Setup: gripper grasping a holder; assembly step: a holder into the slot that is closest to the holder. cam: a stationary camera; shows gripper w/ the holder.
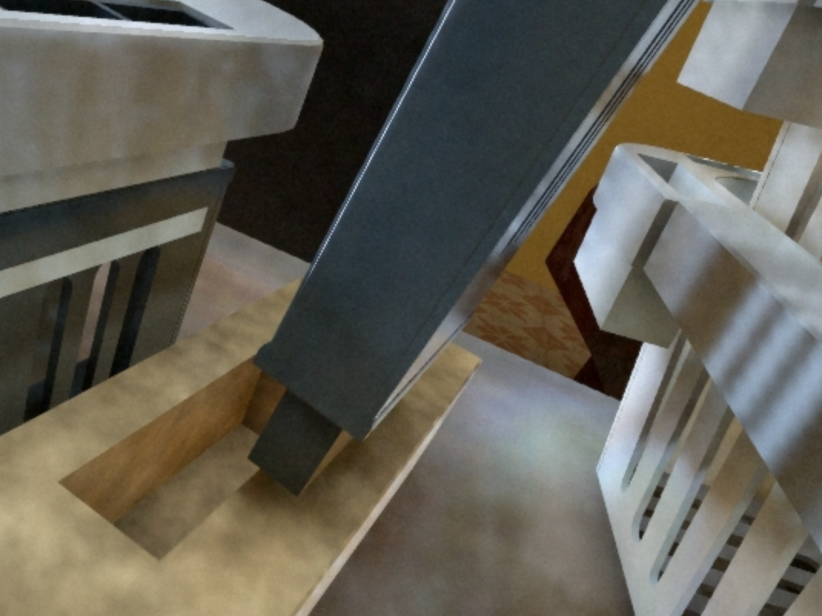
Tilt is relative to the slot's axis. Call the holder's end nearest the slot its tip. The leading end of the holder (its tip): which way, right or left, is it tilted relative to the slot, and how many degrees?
Left, 6°

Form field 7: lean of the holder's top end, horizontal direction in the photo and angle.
Right, 6°

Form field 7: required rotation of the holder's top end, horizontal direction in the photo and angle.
Left, 6°

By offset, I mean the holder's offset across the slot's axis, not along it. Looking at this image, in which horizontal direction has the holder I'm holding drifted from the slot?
To the right.

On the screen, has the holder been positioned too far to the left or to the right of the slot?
It has been positioned too far to the right.

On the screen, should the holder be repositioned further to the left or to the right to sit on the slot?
It should be repositioned further to the left.

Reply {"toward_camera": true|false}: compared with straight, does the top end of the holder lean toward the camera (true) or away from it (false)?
{"toward_camera": false}

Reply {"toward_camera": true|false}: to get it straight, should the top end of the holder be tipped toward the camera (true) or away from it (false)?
{"toward_camera": true}

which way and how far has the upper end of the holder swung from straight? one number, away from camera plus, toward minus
+3°

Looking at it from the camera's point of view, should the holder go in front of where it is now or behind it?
front

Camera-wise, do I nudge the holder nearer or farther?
nearer

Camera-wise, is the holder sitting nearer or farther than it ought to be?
farther
